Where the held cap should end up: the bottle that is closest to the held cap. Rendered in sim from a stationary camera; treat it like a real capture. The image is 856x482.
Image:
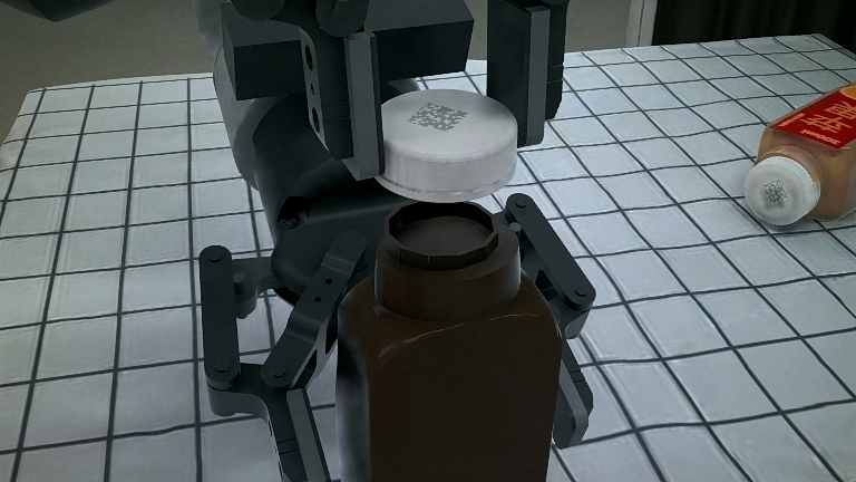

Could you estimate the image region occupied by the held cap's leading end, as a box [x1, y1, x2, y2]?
[369, 128, 516, 203]
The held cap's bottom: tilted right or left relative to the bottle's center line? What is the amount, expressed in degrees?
1° left
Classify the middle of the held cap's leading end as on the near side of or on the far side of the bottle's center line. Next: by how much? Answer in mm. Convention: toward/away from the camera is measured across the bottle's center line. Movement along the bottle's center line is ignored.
7 mm to the near side
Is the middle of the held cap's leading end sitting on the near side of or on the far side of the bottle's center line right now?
near side
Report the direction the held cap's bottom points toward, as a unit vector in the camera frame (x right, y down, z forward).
[-0.01, 0.81, 0.58]
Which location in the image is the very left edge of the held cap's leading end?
[369, 162]
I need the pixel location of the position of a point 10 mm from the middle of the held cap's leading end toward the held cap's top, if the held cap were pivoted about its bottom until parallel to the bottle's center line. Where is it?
[443, 128]
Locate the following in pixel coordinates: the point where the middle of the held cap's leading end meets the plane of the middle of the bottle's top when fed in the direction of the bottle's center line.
[442, 238]
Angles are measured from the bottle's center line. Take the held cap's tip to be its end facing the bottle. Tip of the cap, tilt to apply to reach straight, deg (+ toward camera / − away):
4°
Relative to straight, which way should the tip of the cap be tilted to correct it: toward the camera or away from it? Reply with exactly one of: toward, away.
toward
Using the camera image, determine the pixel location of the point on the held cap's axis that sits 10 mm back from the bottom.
[443, 129]
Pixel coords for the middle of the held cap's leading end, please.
[442, 163]
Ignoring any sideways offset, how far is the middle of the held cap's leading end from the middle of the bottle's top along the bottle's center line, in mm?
23 mm
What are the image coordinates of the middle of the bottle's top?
[440, 224]
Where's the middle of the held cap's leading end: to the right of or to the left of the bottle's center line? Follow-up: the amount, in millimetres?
0 mm
